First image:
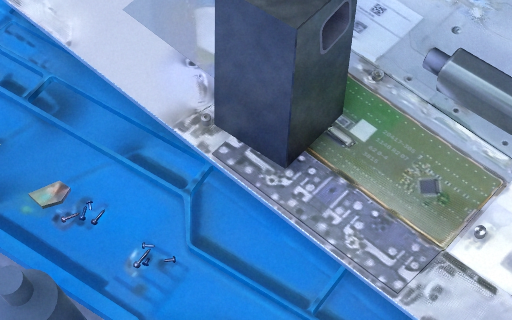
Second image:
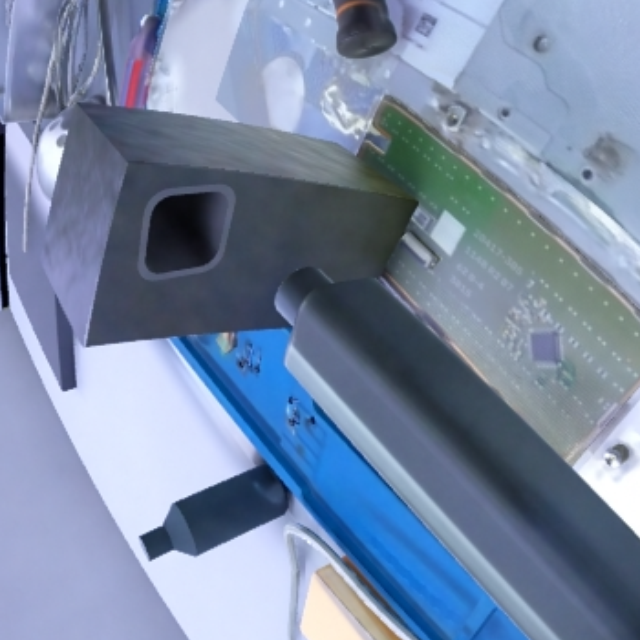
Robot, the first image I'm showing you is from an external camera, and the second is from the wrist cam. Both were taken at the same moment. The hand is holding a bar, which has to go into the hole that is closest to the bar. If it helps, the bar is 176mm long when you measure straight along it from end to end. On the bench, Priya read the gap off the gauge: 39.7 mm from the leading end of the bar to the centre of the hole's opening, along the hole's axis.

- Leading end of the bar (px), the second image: (298, 290)
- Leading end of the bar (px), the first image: (428, 57)
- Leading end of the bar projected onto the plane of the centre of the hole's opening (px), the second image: (201, 191)
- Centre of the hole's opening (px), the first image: (335, 26)
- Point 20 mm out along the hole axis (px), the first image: (375, 47)
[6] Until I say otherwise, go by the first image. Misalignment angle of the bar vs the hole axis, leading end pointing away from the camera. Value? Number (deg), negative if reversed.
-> -1
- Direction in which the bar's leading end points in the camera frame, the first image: [-0.77, -0.52, 0.37]
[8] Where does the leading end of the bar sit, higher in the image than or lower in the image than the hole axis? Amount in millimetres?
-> Higher, 7 mm
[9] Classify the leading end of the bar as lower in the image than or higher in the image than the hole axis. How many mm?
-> Higher, 7 mm
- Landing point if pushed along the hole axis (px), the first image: (349, 13)
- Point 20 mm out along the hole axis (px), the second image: (227, 279)
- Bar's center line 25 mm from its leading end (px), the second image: (390, 384)
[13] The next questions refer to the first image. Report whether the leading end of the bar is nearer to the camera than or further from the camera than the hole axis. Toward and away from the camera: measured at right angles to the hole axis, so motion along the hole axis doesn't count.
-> Further
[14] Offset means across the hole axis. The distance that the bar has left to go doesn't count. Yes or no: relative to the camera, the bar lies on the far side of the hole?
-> Yes
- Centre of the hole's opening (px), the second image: (186, 232)
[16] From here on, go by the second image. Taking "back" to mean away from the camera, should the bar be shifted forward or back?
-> back
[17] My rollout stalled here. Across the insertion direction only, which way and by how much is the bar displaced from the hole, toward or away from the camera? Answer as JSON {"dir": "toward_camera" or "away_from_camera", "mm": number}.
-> {"dir": "toward_camera", "mm": 6}
